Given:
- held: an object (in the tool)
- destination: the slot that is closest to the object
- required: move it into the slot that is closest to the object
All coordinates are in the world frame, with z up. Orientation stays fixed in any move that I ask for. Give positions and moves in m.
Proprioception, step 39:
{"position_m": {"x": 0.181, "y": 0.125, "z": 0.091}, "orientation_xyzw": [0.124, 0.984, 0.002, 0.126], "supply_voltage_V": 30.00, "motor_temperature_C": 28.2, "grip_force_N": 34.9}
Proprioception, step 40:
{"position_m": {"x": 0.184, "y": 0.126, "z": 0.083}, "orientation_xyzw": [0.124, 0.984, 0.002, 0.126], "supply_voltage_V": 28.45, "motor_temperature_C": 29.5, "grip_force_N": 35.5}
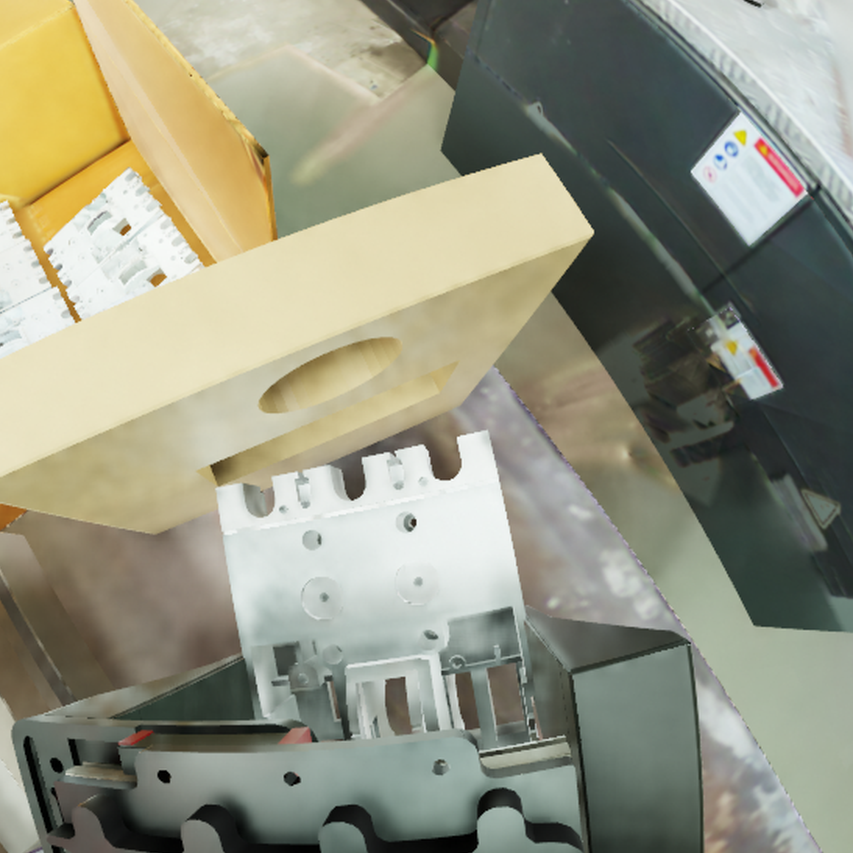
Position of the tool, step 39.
{"x": 0.181, "y": 0.125, "z": 0.091}
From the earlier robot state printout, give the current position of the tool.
{"x": 0.184, "y": 0.126, "z": 0.083}
